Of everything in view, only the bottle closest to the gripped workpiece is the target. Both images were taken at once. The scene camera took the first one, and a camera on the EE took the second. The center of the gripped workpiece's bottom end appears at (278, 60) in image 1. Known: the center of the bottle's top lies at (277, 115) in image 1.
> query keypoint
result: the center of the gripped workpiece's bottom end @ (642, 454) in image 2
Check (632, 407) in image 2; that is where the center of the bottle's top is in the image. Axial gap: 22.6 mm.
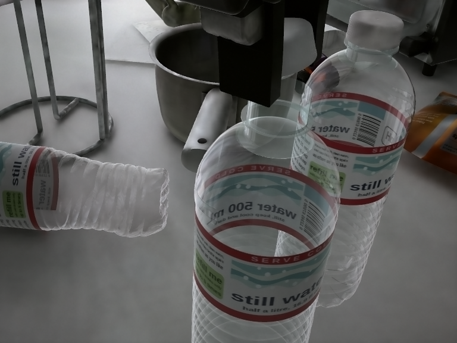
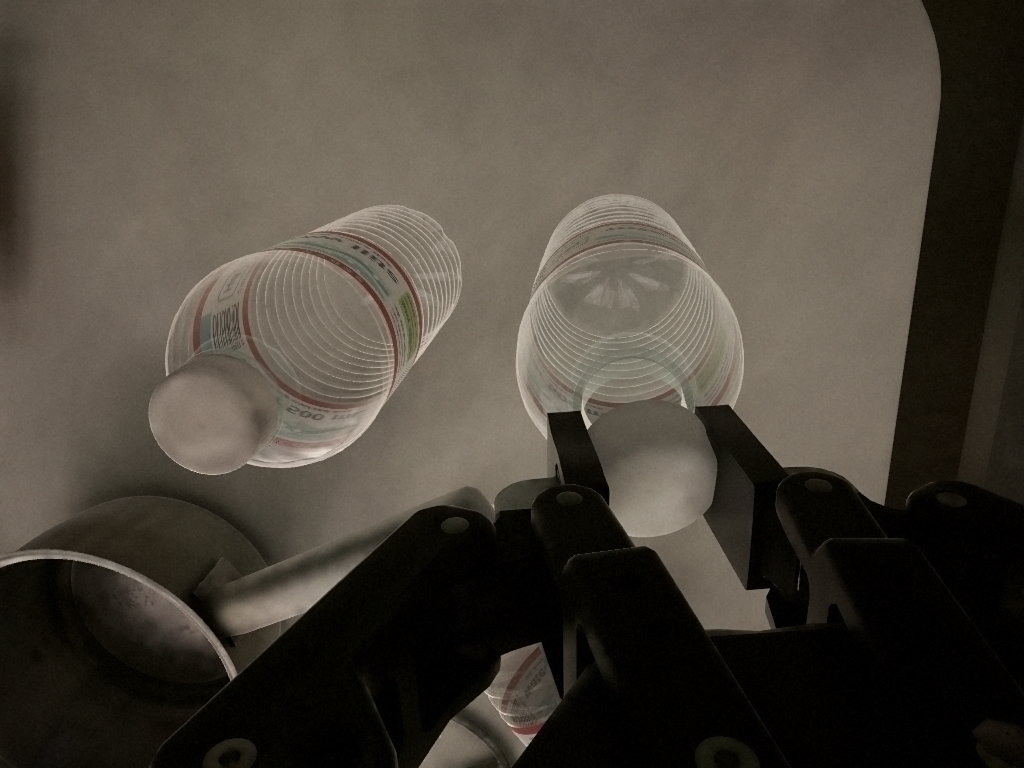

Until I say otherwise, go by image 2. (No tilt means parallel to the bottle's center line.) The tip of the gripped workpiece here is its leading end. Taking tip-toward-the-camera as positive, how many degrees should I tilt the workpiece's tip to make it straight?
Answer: -16 degrees

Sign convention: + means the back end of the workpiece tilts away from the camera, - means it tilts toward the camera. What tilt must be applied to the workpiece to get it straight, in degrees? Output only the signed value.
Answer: -16

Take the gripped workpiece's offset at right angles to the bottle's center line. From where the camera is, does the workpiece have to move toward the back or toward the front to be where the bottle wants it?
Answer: front

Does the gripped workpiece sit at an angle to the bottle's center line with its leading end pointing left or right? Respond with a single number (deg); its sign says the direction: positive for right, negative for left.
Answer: -6

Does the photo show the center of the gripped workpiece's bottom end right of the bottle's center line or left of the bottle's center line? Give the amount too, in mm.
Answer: right, 0.7 mm

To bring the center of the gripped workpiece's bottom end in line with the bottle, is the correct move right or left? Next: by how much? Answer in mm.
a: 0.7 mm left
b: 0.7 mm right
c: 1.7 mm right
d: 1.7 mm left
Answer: a
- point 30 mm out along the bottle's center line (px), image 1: (287, 41)
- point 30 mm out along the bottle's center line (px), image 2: (640, 460)
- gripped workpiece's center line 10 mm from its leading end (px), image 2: (652, 485)
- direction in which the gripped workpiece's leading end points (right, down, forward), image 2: [-0.06, -0.55, 0.83]
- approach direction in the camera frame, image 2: [0.10, -0.33, 0.94]
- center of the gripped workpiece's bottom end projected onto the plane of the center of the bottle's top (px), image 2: (636, 414)
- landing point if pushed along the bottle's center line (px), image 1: (271, 115)
